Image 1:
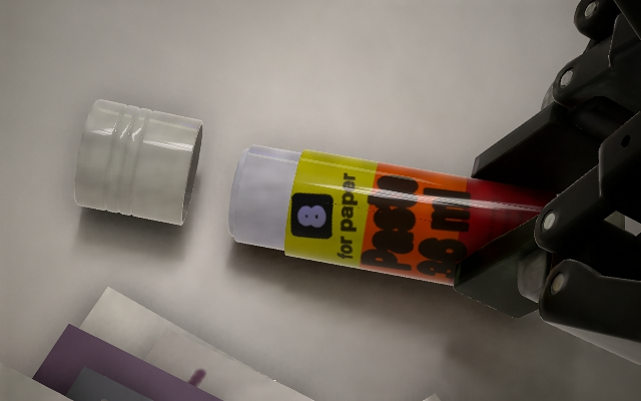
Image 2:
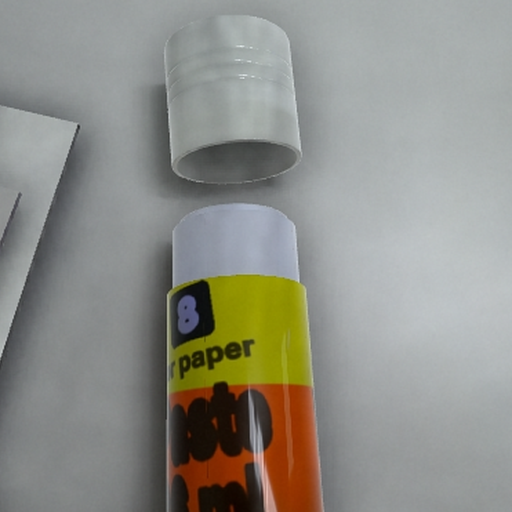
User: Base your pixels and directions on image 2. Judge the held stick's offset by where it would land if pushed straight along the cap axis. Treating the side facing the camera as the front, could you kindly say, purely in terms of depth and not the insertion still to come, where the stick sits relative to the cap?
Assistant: Behind it
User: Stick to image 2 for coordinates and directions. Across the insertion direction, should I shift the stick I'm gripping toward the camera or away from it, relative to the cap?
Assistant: I should shift it toward the camera.
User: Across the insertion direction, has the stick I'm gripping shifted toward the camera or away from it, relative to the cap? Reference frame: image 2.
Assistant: It has shifted away from the camera.
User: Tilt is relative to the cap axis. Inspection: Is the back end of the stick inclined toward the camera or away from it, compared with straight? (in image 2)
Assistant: The back end is inclined 7° toward the camera.
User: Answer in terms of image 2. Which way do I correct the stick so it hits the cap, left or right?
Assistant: right
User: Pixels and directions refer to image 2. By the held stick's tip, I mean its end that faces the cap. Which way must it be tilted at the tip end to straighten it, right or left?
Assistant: left
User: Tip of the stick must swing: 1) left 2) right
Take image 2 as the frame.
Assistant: 1
